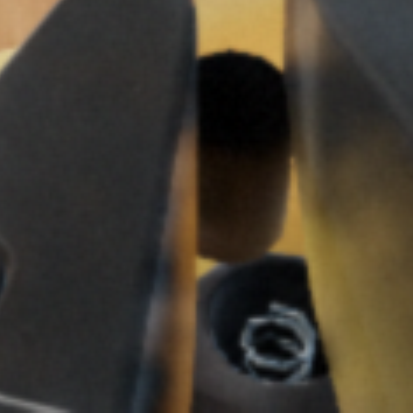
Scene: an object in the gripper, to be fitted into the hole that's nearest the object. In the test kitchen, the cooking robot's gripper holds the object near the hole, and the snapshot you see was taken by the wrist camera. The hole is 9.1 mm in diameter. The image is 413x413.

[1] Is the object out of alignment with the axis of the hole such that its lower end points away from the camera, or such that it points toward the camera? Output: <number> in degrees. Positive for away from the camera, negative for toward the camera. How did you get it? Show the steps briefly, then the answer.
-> If it were straight, the object would be seen about 41° from end-on
It's seen about 32° from end-on
Its rear end leans 41 - 32 = 9° toward the camera, so its lower end points away from the camera
So: 9

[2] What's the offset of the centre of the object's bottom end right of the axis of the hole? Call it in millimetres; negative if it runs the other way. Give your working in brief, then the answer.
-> Lower end at [226, 214], hole at [280, 321]
Gap along the axis ≈ 7.9 mm
Pushed straight in, it lands at [223, 295]
Its miss has a component of 58.2 px left
Scale that way ≈ 15.29 px/mm
Offset = 58.2 / 15.29 = 3.8 mm
So: -3.8

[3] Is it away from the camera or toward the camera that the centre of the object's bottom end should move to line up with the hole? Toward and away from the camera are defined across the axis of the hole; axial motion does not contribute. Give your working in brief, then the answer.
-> Lower end at [226, 214], hole at [280, 321]
Gap along the axis ≈ 7.9 mm
Pushed straight in, it lands at [223, 295]
Its miss has a component of 19.6 px away from the camera
Scale that way ≈ 12.54 px/mm
Offset = 19.6 / 12.54 = 1.6 mm
So: toward
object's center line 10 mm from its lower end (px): [232, 123]
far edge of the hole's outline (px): [282, 264]
